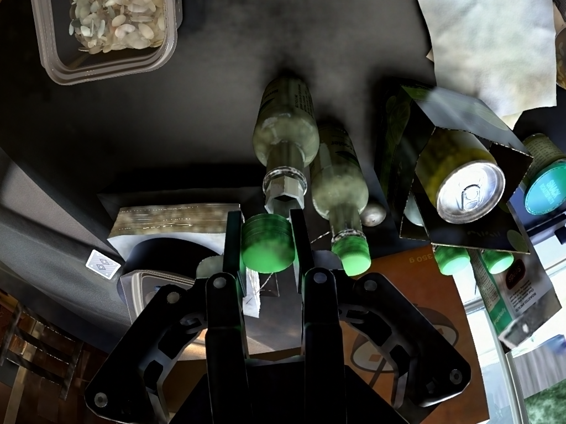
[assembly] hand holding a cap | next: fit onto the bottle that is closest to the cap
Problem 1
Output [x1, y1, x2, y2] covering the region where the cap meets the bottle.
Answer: [200, 180, 310, 290]
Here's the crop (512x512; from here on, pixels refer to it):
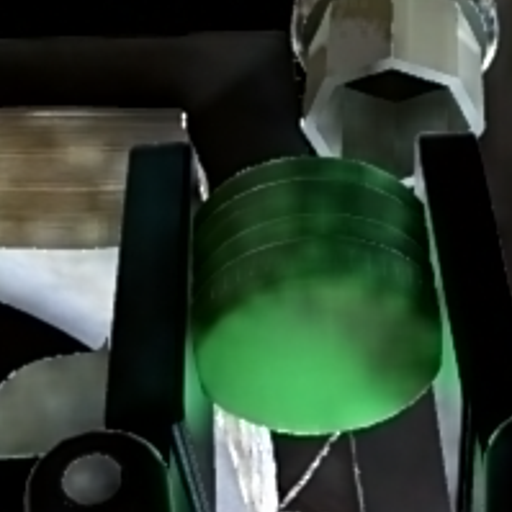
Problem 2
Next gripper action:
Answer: Swing the cap's back end 6 degrees left, pivoting on its leading end. Move the cap 8 mm right. Then push it straight on.
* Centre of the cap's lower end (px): (310, 235)
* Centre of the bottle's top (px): (393, 127)
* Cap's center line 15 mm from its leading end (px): (316, 348)
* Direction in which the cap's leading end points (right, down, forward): [-0.08, -0.68, 0.73]
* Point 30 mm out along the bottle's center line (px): (388, 337)
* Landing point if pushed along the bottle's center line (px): (319, 124)
